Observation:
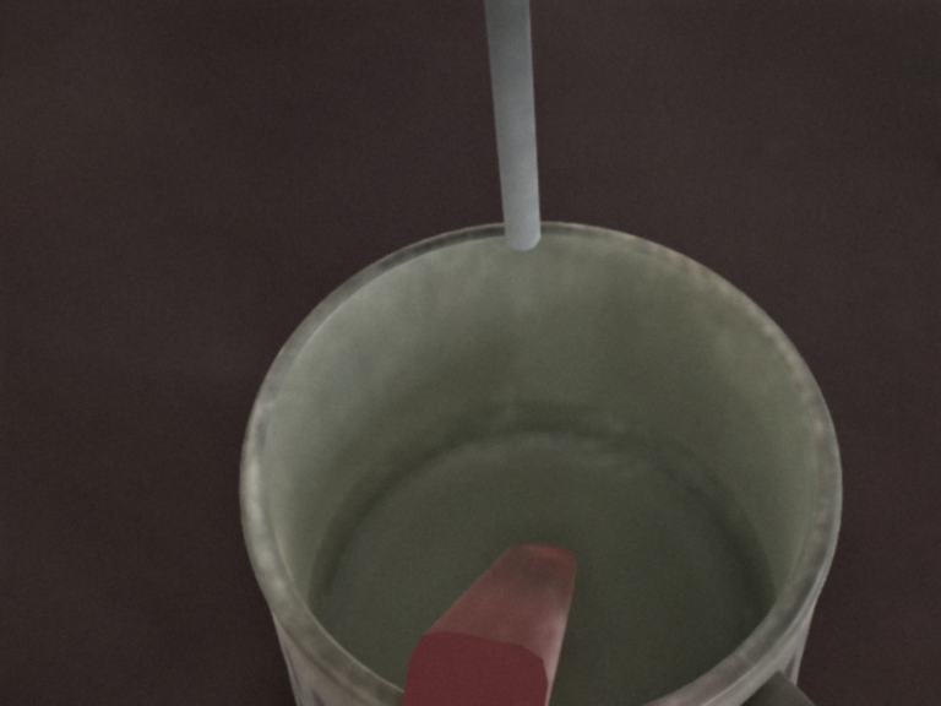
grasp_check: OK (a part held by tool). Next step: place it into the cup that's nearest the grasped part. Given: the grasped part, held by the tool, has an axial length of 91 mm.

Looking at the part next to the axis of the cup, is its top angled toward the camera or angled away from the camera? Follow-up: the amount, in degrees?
toward, 1°
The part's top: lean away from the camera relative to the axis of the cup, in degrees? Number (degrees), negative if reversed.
-1
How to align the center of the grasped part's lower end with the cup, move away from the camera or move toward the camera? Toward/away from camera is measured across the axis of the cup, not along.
toward
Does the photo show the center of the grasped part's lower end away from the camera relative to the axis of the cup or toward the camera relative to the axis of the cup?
away
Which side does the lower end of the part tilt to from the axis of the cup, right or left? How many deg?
right, 2°
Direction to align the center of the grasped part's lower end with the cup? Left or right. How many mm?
right, 1 mm
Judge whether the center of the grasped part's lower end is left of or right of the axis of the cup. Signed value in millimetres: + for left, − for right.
+1
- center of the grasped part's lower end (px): (523, 239)
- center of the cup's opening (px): (535, 441)
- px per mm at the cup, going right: 6.2
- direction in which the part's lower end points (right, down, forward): [0.09, 0.56, 0.82]
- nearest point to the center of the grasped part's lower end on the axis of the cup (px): (535, 427)
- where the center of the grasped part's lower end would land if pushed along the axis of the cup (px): (523, 254)
